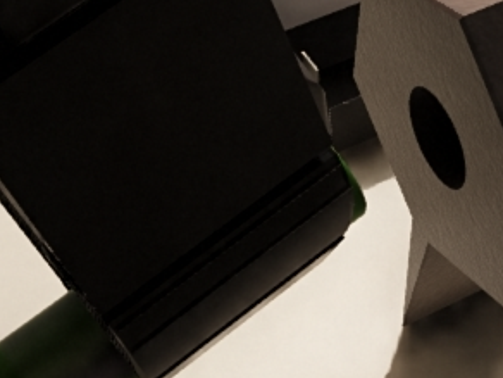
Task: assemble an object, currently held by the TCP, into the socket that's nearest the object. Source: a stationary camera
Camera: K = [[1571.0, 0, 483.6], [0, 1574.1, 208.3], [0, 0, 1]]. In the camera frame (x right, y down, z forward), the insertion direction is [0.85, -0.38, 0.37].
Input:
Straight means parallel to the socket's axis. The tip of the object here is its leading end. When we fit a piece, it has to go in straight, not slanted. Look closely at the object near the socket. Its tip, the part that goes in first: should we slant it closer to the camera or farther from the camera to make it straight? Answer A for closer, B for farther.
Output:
B
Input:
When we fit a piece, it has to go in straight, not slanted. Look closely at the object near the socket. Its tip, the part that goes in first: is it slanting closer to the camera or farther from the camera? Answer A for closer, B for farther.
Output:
A
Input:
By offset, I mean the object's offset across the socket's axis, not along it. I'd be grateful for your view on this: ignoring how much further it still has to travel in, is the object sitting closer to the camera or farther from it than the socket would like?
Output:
closer
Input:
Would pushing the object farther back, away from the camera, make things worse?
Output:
No
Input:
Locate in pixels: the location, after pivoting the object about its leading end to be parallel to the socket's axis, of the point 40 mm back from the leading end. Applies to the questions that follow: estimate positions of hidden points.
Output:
x=37, y=292
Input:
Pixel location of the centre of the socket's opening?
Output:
x=436, y=138
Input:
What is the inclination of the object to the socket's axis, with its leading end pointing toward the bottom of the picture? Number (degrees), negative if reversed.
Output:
-13
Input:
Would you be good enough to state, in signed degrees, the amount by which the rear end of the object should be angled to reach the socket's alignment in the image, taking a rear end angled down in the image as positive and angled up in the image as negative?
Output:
-13°
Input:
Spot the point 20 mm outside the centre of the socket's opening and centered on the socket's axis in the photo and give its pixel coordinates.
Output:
x=302, y=195
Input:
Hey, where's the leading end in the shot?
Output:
x=337, y=166
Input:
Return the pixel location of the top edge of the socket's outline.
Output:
x=415, y=86
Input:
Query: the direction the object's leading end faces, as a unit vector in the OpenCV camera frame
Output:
[0.77, -0.59, 0.25]
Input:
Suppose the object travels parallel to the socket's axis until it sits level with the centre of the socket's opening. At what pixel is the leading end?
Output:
x=441, y=122
